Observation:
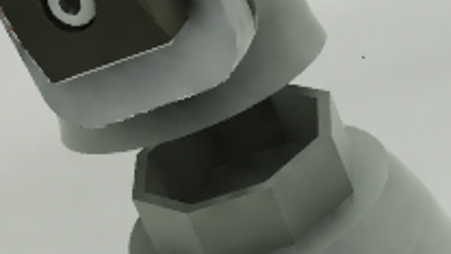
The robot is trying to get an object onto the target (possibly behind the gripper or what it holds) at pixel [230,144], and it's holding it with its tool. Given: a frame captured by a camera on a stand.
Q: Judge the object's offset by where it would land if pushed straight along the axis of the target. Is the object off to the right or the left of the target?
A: It's off to the left.
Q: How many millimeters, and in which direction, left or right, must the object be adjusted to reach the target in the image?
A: 1.3 mm, right
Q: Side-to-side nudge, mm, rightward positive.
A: 1.3 mm
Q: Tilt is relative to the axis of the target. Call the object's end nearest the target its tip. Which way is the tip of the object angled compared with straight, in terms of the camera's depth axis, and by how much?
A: Toward the camera, 9°
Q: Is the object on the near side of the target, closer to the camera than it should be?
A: No
